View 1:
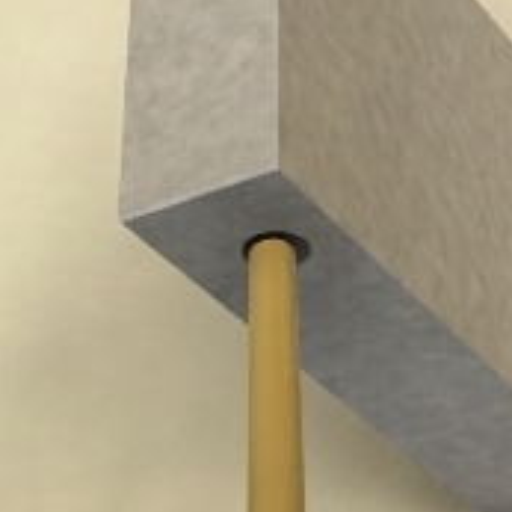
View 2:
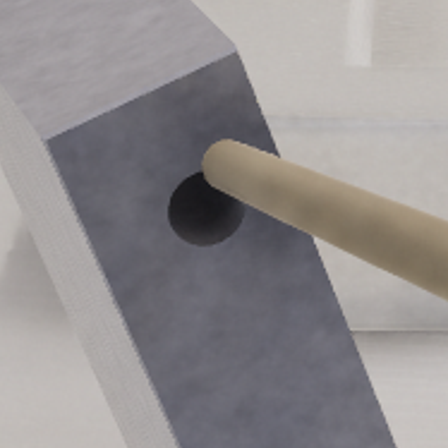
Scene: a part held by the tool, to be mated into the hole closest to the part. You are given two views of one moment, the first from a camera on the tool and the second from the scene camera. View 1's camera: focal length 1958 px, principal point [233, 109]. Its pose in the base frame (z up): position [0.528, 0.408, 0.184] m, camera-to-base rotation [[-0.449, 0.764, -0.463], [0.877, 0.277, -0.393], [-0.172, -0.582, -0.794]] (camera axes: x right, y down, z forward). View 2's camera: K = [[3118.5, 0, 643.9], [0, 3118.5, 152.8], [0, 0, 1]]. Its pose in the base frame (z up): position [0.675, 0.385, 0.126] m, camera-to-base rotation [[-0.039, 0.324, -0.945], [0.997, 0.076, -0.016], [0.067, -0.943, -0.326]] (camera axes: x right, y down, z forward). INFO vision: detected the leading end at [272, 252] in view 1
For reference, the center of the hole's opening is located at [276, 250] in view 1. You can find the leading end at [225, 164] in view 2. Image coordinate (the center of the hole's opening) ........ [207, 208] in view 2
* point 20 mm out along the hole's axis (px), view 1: [276, 466]
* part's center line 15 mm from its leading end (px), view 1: [274, 396]
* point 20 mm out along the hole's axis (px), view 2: [291, 306]
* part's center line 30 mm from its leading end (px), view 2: [380, 230]
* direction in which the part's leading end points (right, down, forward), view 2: [-0.45, -0.14, 0.88]
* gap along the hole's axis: 3.0 mm
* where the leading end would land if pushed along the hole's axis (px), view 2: [213, 151]
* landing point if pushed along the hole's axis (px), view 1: [272, 222]

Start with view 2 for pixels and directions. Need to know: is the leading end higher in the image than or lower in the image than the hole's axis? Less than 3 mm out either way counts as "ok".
higher

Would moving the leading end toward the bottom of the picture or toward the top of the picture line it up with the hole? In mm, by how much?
down, 4.4 mm

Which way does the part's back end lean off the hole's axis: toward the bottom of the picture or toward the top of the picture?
up

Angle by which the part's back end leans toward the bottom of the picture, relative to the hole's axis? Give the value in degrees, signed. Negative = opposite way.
-10

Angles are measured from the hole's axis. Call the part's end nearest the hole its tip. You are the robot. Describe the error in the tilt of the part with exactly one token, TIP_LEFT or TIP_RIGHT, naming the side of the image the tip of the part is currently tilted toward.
TIP_LEFT

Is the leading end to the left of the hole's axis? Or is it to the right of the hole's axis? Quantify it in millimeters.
right, 0.7 mm

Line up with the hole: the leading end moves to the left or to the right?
left
